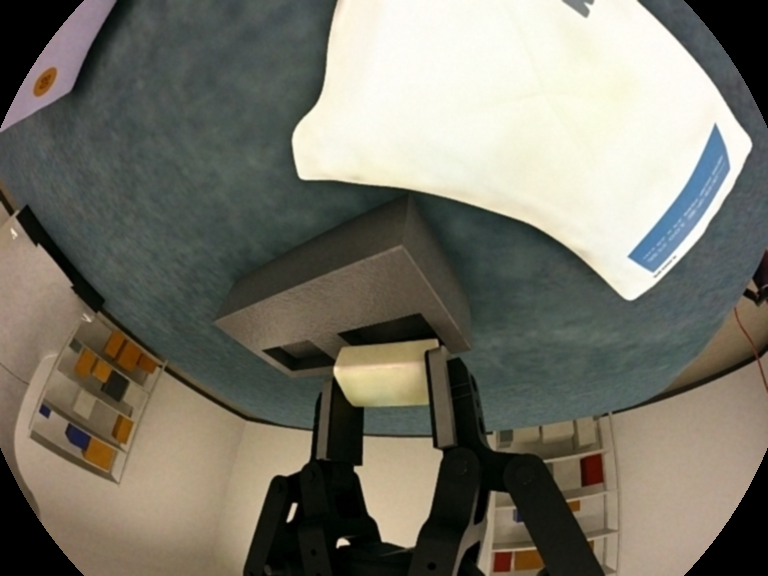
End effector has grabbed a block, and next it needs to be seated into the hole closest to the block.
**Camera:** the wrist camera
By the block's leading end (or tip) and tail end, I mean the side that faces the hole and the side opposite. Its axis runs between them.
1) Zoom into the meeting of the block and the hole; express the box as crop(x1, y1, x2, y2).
crop(290, 240, 530, 480)
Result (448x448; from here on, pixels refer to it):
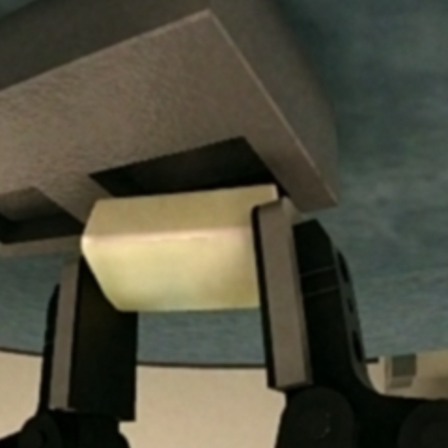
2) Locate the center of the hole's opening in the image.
[188, 187]
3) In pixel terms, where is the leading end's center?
[194, 227]
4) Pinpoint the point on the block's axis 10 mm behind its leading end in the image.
[189, 258]
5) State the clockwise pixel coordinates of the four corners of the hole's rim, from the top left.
[86, 174], [242, 135], [291, 197], [147, 224]
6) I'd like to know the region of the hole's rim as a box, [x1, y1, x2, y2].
[86, 135, 291, 224]
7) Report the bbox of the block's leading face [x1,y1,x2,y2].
[98, 179, 287, 265]
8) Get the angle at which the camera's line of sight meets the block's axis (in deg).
45.5
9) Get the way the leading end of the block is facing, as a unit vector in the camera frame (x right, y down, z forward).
[0.15, -0.50, 0.85]
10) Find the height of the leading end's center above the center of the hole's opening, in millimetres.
11.3
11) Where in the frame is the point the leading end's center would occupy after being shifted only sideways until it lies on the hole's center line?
[182, 227]
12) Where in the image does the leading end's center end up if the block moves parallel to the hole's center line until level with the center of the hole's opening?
[199, 187]
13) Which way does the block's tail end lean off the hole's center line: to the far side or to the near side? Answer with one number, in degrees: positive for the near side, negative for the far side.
17.7
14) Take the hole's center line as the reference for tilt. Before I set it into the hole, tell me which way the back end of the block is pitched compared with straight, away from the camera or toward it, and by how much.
Toward the camera by 17.7°
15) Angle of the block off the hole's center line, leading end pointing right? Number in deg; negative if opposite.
2.3
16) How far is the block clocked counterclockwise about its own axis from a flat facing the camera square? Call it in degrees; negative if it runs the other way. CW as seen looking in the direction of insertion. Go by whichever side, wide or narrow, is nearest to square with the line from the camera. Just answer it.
19.6
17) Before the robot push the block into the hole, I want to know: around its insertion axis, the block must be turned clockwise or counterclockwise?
Counterclockwise
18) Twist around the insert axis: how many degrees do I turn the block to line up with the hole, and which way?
15.1°, counterclockwise
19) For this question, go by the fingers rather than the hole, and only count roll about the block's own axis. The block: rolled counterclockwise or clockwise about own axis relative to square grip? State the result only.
Clockwise
